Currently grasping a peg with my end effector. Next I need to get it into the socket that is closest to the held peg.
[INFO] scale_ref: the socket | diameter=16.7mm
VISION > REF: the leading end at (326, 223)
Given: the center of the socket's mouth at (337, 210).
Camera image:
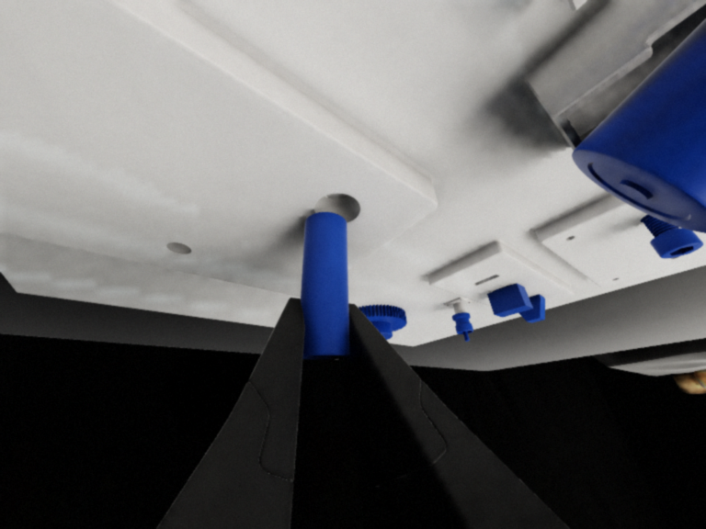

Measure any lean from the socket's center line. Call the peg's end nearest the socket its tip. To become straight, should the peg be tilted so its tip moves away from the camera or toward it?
It should be tilted so its tip moves away from the camera.
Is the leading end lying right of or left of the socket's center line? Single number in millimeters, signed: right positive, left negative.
-4.4
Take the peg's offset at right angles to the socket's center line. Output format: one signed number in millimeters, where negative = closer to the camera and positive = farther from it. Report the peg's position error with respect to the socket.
5.5
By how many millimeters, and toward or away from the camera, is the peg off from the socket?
5.5 mm away from the camera.
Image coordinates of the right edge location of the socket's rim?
(360, 210)
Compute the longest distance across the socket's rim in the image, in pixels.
45 px
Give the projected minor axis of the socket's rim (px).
31 px
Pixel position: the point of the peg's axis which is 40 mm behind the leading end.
(324, 327)
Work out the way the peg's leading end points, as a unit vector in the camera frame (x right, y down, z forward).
[-0.03, -0.91, 0.42]
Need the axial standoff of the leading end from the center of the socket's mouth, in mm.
1.8 mm
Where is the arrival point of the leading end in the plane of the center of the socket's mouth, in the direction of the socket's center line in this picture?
(326, 219)
